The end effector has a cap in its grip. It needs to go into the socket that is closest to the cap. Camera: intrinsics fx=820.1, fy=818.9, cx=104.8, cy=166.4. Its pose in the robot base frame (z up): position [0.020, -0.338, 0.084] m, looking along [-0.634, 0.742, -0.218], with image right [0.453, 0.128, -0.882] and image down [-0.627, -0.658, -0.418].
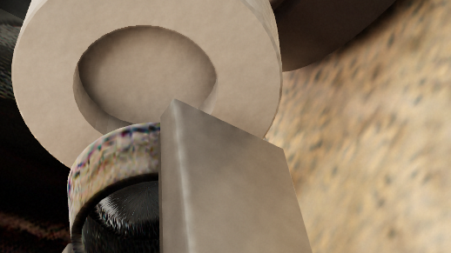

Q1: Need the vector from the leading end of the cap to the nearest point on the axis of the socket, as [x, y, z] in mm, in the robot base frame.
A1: [-0.7, 0.0, 2.2]

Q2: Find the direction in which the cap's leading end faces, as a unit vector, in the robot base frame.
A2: [-0.06, 0.98, 0.20]

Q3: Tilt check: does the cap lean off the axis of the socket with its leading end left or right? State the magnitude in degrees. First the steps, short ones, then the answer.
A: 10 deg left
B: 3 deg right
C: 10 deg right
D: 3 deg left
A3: Leading end at (146, 178)
10 mm back along its center line: (153, 219)
If it were straight, that would be at (143, 215)
The difference has a component of 10.6 px right
At about 5.74 px/mm, that's 10.6 / 5.74 = 1.8 mm
Its tail end leans asin(1.8 / 10) = 10° that way, so its leading end points left
=> A

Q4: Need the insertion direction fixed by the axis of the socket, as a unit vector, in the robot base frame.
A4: [-0.05, 1.00, 0.00]

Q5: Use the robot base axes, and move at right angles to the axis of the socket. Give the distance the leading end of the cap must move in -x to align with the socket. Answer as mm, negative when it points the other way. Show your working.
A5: Move right ≈ -2.3 mm, along [0.41, 0.02, -0.91]
Move away from the camera ≈ -0.3 mm, along [-0.91, -0.05, -0.41]
x: -2.3 × 0.41 + -0.3 × -0.91 = -0.7 mm
=> 0.7

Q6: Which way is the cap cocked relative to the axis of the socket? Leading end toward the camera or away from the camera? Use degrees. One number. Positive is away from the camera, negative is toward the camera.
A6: -5

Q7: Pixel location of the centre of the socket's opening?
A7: (144, 89)

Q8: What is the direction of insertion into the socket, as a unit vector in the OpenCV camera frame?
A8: [0.10, -0.62, 0.78]

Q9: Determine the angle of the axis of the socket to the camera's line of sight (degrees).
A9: 33 deg

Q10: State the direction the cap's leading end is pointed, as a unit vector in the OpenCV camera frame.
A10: [-0.08, -0.69, 0.72]

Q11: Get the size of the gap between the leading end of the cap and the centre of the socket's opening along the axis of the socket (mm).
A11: 29.0 mm

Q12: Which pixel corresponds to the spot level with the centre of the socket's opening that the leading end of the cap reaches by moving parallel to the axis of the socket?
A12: (155, 91)

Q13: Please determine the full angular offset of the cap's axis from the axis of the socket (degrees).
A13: 12 deg
